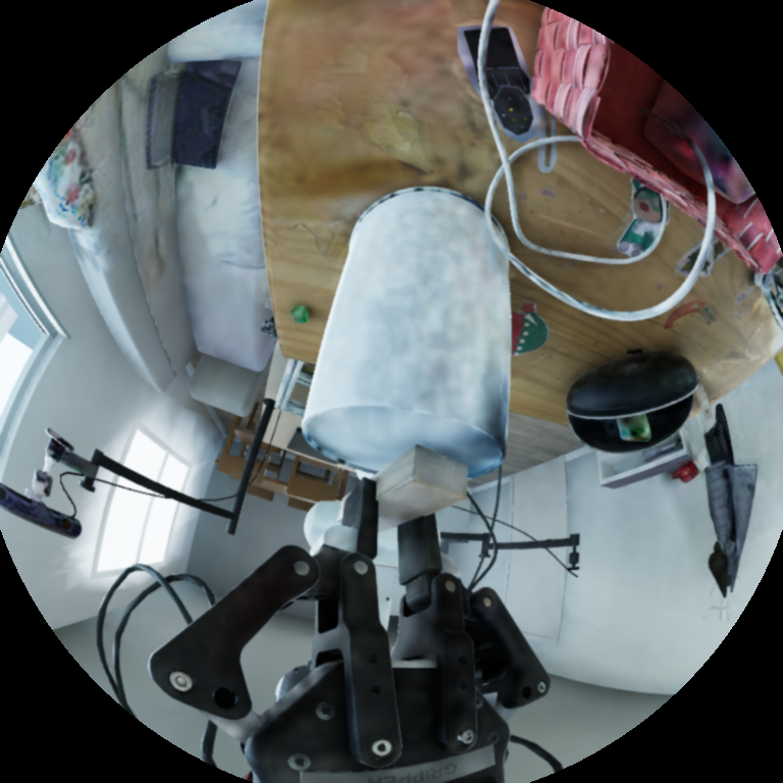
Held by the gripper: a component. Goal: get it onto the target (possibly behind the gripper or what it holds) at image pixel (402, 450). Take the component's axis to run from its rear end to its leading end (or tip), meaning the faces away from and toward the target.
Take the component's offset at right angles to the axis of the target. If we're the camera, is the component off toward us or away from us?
away from us

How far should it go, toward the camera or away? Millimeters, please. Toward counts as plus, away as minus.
+23.8 mm

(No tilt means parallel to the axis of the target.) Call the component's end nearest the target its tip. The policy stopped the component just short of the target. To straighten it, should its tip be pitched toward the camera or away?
Its tip should be pitched toward the camera.

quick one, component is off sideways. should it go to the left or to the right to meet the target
to the right
